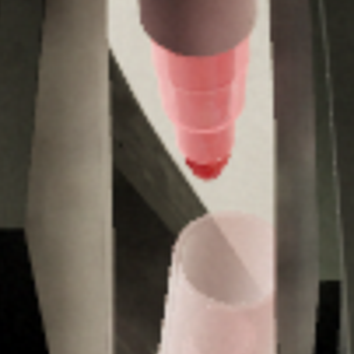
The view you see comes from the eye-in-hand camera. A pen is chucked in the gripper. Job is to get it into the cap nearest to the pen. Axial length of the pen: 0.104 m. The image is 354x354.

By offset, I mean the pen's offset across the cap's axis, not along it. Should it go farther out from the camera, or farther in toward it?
Farther in toward the camera, 6.5 mm.

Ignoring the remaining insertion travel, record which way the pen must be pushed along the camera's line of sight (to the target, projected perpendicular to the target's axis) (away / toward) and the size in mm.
Toward, 6.5 mm

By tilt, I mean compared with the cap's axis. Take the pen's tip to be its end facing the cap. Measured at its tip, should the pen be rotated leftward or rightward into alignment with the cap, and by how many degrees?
Leftward, 6°

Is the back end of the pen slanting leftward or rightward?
It slants leftward.

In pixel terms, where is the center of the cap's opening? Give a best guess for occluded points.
[233, 259]

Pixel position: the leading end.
[205, 177]

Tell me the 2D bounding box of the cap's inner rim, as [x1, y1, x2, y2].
[182, 217, 284, 303]

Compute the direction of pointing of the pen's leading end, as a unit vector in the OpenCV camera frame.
[0.00, 0.58, 0.82]

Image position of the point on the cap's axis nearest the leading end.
[237, 234]

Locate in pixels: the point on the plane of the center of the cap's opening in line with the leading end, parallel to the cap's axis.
[202, 203]
